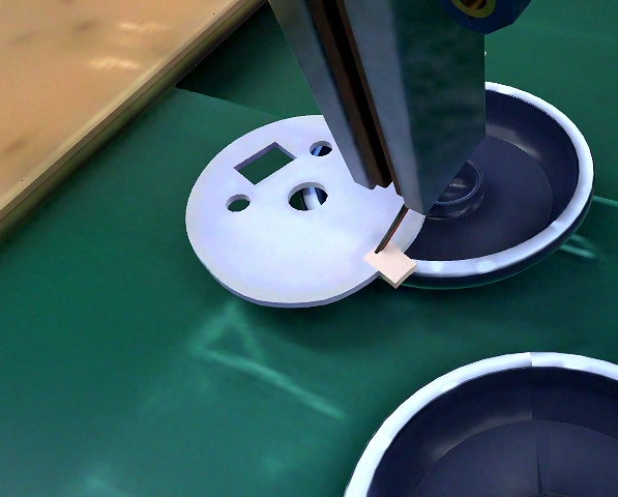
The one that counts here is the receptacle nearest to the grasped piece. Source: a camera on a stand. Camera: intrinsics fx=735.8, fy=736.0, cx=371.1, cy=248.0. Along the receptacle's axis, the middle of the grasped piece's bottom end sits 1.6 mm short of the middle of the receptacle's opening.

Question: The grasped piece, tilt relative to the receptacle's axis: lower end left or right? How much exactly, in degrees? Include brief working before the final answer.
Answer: Lower end at (315, 204)
30 mm back along its center line: (291, 93)
If it were straight, that would be at (290, 91)
The difference has a component of 1.2 px right
At about 5.29 px/mm, that's 1.2 / 5.29 = 0.2 mm
Its top leans asin(0.2 / 30) = 0° that way
So: 0°
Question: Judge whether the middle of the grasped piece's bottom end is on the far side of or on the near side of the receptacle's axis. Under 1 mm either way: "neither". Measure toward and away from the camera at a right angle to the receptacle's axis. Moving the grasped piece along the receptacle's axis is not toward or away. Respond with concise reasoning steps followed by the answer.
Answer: Lower end at (315, 204), receptacle at (443, 164)
Gap along the axis ≈ 1.6 mm
Pushed straight in, it lands at (317, 209)
Its miss has a component of 29.0 px to the near side
Scale that way ≈ 3.03 px/mm
Offset = 29.0 / 3.03 = 9.6 mm
So: Near side
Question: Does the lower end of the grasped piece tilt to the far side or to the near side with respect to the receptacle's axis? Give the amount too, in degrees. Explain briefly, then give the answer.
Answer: If it were straight, the grasped piece would be seen about 47° from end-on
It's seen about 45° from end-on
Its top leans 47 - 45 = 2° to the near side, so its lower end points to the far side
So: 2° to the far side
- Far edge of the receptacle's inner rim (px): (427, 88)
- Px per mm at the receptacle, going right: 4.4
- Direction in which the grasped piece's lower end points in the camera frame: [0.09, 0.65, 0.75]
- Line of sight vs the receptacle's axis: 49°
